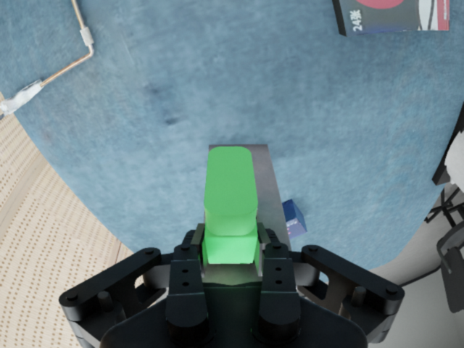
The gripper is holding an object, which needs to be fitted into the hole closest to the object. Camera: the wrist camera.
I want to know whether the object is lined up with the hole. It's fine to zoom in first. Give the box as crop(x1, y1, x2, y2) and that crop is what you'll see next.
crop(160, 150, 310, 300)
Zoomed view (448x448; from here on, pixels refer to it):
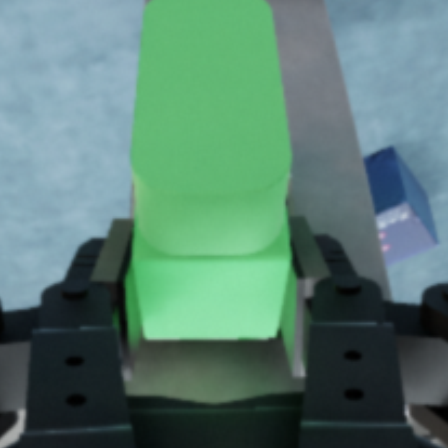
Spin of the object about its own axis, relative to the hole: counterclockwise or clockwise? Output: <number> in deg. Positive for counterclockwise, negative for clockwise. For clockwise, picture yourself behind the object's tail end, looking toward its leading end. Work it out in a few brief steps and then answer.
Across its leading end, its midline runs from [148, 232] to [268, 231]
Matched to the hole, that would run from [148, 232] to [268, 230]
So it's rolled about 1° clockwise
=> -1
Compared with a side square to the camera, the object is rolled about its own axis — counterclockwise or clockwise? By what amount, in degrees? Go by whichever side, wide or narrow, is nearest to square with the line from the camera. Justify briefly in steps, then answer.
Across its leading end, its midline runs from [148, 232] to [268, 231]
Square to the camera, that would run from [149, 230] to [268, 233]
So it's rolled about 2° counterclockwise
=> counterclockwise, 2°
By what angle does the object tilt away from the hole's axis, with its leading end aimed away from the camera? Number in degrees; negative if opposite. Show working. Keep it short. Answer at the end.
If it were straight, the object would be seen about 33° from end-on
It's seen about 34° from end-on
Its tail end leans 34 - 33 = 1° away from the camera, so its leading end points toward the camera
=> -1
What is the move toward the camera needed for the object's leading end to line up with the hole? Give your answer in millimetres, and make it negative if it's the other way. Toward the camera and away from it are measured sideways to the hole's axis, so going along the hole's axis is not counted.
-3.5
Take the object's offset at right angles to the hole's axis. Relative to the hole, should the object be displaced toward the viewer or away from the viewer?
Away from the viewer
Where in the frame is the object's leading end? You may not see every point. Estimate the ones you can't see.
[209, 232]
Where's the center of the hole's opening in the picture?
[238, 232]
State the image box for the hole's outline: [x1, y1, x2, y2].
[178, 141, 310, 341]
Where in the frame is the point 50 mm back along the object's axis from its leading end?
[211, 94]
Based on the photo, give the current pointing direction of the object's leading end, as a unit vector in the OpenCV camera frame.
[-0.02, 0.74, 0.67]
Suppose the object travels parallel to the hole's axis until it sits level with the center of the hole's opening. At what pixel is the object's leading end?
[208, 241]
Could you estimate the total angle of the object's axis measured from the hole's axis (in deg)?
1°
